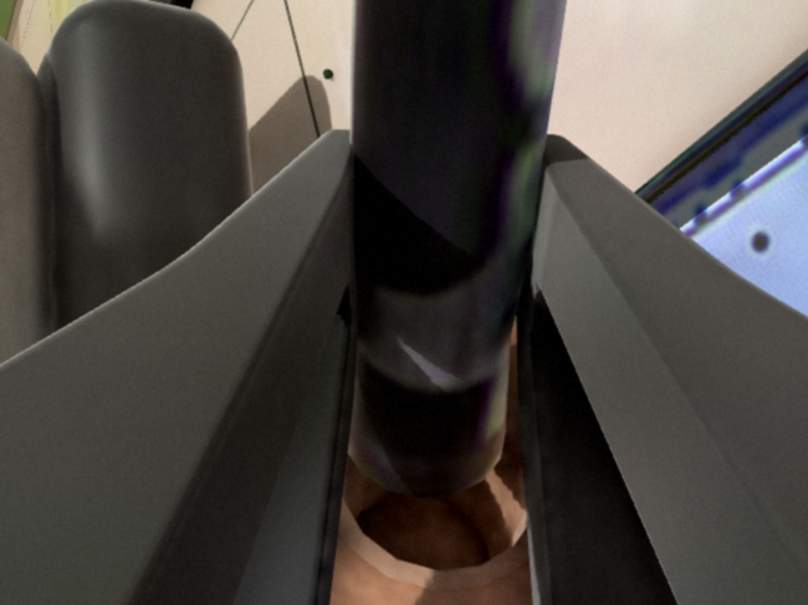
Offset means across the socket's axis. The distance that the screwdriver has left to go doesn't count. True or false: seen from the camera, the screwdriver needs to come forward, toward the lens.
True
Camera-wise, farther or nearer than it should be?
Farther
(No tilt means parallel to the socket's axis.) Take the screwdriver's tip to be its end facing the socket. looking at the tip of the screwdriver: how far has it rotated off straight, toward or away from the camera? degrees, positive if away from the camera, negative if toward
-9°
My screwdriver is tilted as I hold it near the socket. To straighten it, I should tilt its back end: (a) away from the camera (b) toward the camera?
b
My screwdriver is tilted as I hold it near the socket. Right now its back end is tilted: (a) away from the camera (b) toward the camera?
a
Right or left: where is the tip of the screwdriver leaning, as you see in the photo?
right
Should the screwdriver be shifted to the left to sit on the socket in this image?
No
